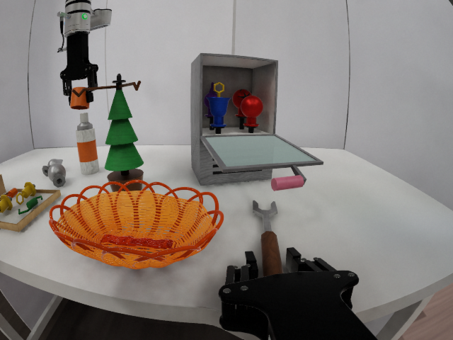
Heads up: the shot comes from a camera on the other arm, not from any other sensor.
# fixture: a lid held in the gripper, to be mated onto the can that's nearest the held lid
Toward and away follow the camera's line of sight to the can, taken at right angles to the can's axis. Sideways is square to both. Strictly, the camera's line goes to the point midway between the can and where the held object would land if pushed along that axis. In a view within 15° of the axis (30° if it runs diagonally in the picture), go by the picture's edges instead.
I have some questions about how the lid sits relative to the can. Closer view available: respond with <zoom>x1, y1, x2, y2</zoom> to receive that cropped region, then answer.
<zoom>30, 50, 130, 150</zoom>
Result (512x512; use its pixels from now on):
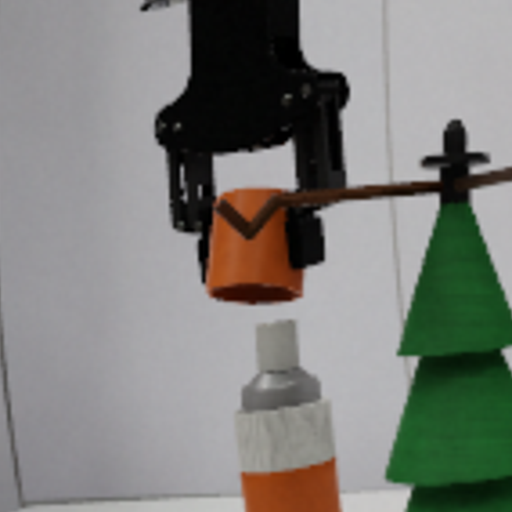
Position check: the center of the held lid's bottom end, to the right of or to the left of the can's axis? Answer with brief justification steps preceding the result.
Lower end at (254, 294), can at (275, 322)
Gap along the axis ≈ 12.3 mm
Pushed straight on, it lands at (256, 324)
Its miss has a component of 19.6 px to the left
Scale that way ≈ 2.29 px/mm
Offset = 19.6 / 2.29 = 8.6 mm
Final answer: left
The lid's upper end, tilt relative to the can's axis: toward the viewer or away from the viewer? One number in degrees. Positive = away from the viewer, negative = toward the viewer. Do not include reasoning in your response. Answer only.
+12
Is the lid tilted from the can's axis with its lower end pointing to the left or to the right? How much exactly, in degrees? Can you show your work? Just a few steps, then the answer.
Lower end at (254, 294)
30 mm back along its center line: (261, 224)
If it were straight, that would be at (251, 222)
The difference has a component of 9.4 px to the right
At about 2.28 px/mm, that's 9.4 / 2.28 = 4.1 mm
Its upper end leans asin(4.1 / 30) = 8° that way, so its lower end points to the left
Final answer: 8 degrees left
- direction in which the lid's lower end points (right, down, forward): [-0.01, 1.00, 0.07]
